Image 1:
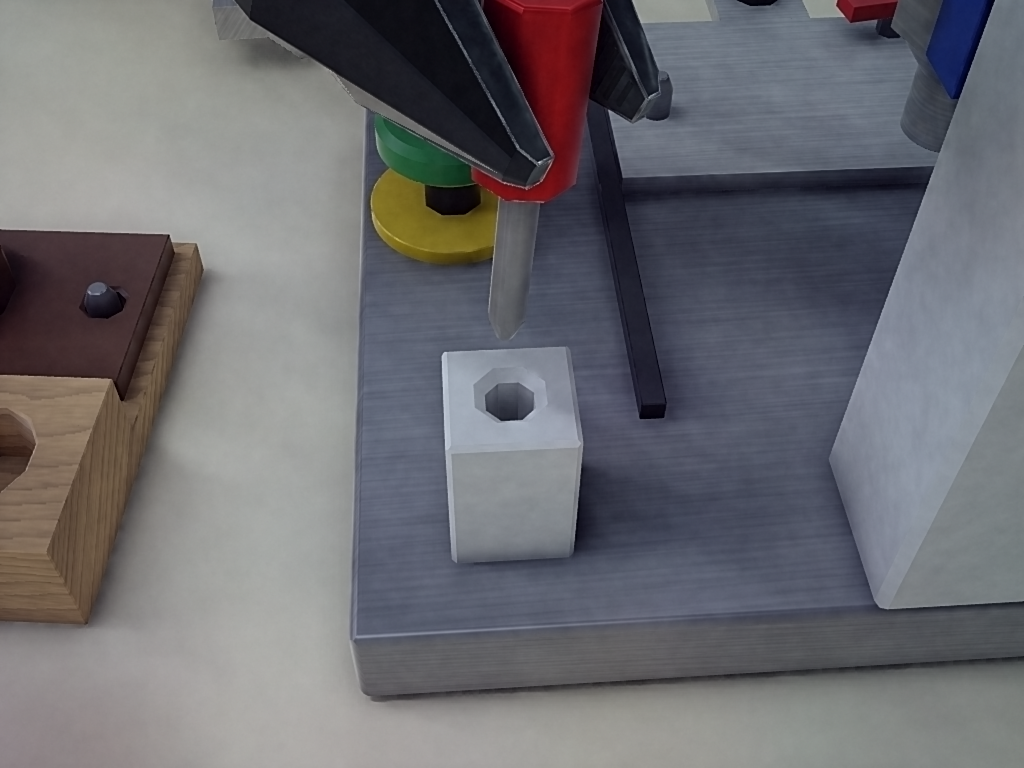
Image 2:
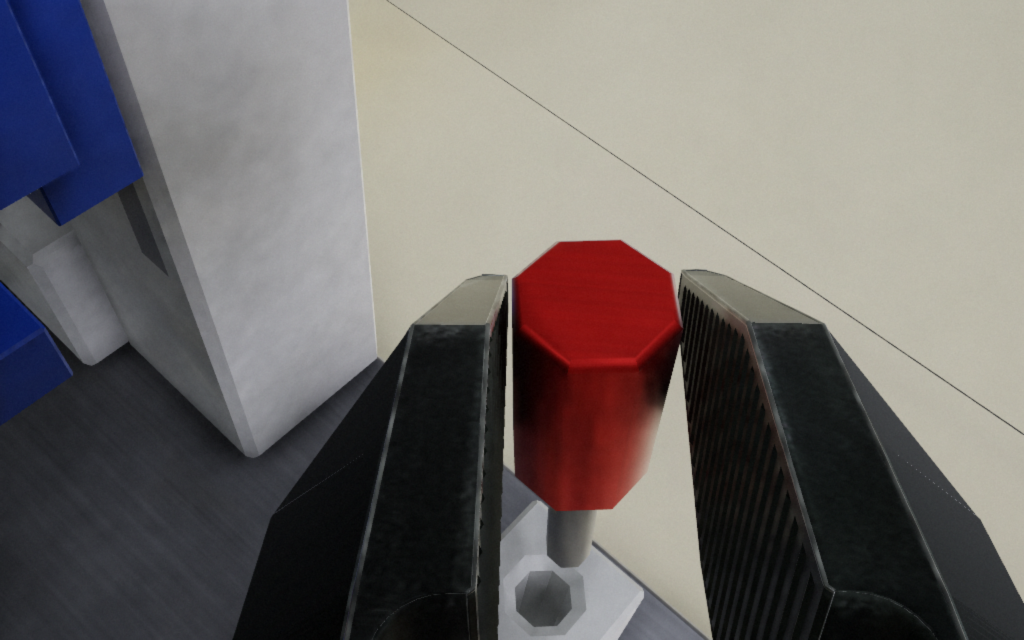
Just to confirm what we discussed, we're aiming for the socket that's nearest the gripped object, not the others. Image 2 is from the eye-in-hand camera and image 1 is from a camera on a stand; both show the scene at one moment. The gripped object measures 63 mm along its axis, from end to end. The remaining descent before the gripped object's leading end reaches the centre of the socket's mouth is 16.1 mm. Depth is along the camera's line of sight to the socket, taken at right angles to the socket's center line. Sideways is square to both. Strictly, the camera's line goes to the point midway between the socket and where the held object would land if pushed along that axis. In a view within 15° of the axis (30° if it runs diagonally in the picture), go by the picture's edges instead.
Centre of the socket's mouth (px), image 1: [510, 394]
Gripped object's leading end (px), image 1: [504, 336]
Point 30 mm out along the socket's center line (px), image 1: [511, 271]
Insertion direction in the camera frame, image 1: [-0.01, 0.66, 0.75]
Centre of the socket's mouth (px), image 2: [544, 594]
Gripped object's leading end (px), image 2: [566, 559]
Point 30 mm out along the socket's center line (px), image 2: [568, 522]
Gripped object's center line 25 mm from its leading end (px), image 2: [575, 483]
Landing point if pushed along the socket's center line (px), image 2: [553, 594]
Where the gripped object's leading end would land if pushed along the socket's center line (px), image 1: [504, 398]
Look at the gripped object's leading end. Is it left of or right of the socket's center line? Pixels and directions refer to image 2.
Right
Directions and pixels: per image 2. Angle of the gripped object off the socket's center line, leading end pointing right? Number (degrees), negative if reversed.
5
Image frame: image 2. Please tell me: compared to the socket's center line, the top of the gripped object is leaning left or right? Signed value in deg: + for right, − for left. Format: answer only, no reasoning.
-5
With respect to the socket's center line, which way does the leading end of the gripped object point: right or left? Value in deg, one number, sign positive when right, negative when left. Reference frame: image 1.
-4
